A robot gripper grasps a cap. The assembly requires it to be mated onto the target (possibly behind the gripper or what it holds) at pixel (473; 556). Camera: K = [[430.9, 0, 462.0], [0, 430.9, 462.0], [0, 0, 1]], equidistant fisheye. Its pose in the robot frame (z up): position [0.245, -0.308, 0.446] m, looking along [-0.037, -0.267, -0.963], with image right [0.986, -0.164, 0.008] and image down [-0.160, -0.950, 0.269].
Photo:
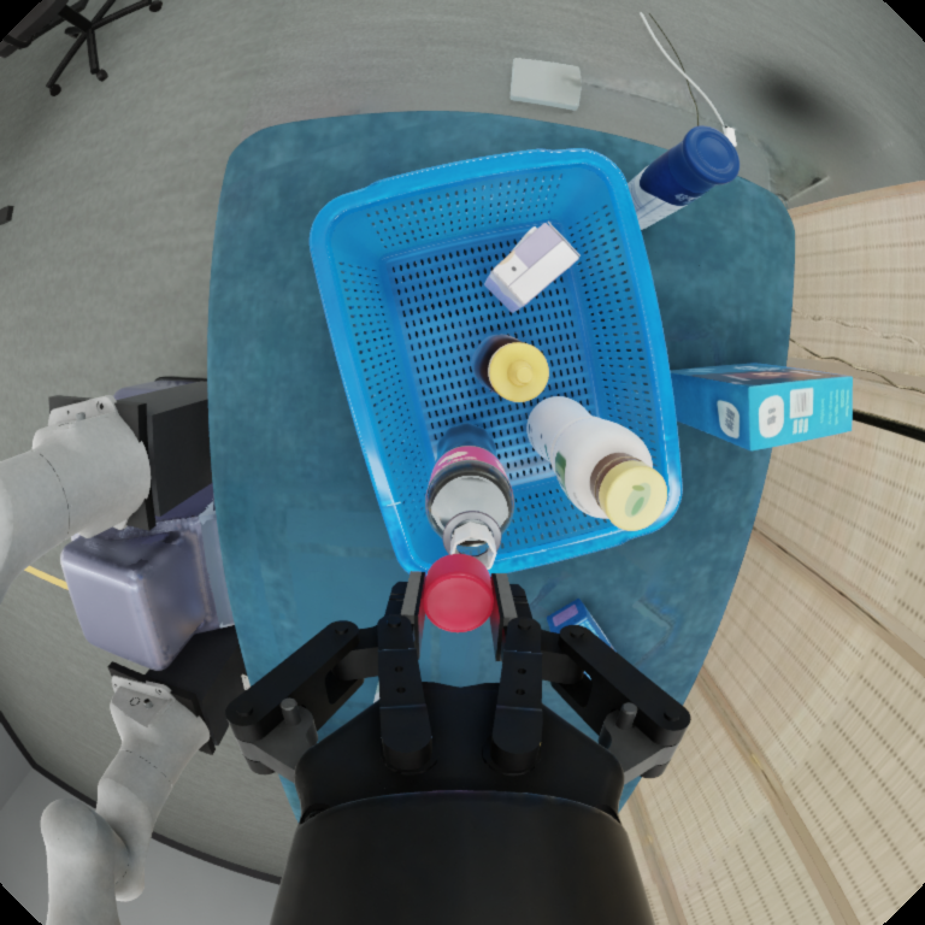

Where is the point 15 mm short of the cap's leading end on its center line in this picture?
[458, 599]
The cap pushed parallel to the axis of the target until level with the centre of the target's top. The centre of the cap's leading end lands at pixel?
[458, 551]
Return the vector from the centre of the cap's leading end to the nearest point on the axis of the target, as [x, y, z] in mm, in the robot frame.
[7.4, -4.2, 0.0]
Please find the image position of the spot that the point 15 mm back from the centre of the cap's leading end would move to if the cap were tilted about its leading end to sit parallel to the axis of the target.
[458, 601]
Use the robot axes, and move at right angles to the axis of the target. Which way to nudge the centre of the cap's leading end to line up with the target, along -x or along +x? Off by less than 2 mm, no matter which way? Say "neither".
+x
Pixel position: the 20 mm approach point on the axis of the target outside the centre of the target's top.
[474, 575]
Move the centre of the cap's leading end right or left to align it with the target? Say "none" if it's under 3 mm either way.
right
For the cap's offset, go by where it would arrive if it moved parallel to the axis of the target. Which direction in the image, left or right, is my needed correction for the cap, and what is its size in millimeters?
Right, 7.9 mm
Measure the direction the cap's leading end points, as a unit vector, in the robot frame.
[-0.01, -0.07, -1.00]
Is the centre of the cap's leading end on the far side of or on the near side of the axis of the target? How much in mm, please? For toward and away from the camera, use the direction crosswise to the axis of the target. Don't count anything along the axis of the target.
3.1 mm to the near side
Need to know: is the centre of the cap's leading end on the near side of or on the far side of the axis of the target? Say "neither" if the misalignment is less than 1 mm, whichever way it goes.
near side
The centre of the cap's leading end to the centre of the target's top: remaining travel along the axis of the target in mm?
32.4 mm
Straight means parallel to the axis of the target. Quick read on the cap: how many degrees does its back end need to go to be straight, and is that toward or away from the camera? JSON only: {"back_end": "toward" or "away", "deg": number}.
{"back_end": "away", "deg": 4}
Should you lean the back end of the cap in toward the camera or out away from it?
away
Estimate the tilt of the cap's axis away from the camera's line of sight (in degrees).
28
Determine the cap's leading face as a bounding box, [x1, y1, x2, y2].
[425, 553, 490, 610]
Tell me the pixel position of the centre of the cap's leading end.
[458, 583]
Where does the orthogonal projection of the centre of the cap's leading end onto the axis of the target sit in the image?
[475, 588]
